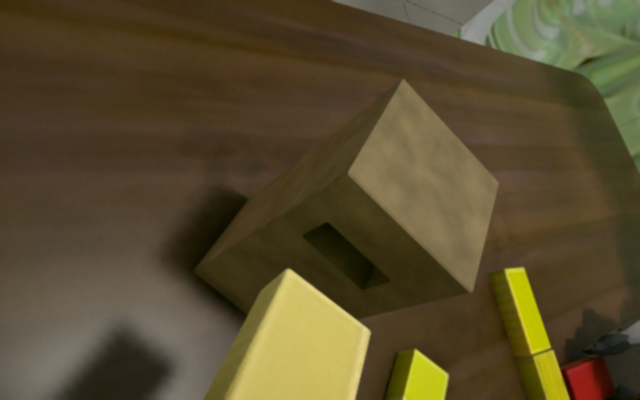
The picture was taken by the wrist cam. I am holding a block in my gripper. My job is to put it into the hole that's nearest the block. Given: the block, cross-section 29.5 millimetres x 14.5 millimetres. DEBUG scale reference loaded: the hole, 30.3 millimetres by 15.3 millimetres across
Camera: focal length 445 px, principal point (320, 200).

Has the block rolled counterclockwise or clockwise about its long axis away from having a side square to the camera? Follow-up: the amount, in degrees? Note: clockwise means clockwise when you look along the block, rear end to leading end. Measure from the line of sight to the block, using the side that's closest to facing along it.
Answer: 24 degrees clockwise
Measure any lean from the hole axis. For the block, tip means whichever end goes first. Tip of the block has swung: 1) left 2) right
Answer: 1
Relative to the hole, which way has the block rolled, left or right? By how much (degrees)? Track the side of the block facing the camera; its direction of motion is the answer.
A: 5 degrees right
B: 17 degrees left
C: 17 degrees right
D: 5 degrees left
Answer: D
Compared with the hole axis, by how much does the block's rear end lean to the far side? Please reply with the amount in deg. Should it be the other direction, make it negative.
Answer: -12
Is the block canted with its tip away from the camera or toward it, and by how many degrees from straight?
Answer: Tip away from the camera, 12°
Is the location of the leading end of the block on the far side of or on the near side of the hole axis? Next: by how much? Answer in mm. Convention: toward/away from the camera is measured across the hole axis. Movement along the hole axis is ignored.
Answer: 12 mm to the near side
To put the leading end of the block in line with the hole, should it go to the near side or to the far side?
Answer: Far side
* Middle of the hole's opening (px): (346, 258)
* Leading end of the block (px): (316, 309)
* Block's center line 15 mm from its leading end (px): (299, 354)
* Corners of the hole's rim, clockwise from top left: (301, 235), (327, 221), (392, 281), (362, 290)
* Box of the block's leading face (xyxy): [260, 265, 373, 348]
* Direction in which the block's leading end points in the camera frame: [0.28, -0.56, 0.78]
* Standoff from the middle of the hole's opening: 28 mm
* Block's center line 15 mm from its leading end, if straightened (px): (291, 357)
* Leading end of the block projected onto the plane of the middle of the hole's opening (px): (352, 237)
